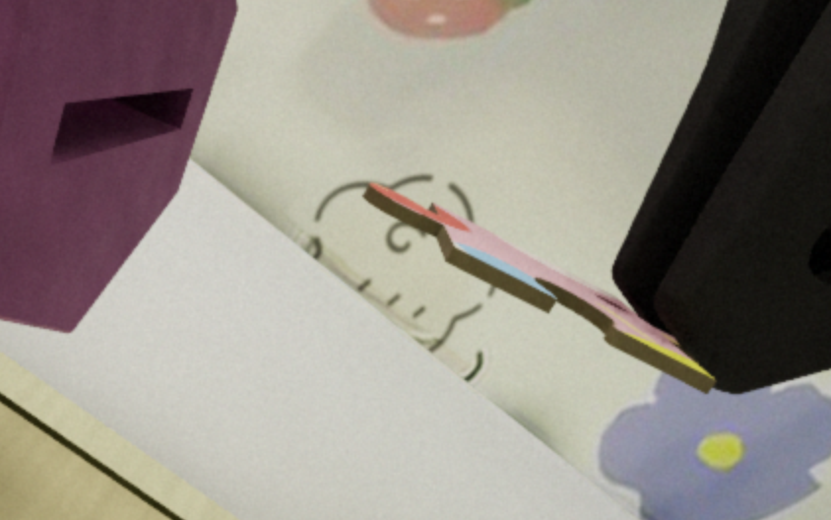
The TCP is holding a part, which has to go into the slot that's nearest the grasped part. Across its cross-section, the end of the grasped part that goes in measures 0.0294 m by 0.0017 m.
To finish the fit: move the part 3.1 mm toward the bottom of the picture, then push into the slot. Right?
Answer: No. Swing the part's back end 3° toward the top of the picture and 4° nearer to the camera, pivoting on its leading end. Turn it 5° anticlockwise, as seen from its back end. Then make that move, and guide it straight in.
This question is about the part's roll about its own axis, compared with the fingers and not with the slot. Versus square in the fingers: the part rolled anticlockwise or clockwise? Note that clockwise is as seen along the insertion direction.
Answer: anticlockwise
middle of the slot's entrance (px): (135, 119)
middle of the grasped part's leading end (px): (365, 189)
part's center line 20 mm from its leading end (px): (514, 265)
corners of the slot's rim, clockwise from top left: (65, 103), (193, 88), (180, 129), (48, 166)
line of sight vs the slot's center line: 70°
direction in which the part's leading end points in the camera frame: [-0.89, -0.44, -0.09]
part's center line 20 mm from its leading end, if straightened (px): (521, 257)
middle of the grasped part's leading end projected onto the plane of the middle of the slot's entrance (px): (146, 94)
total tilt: 5°
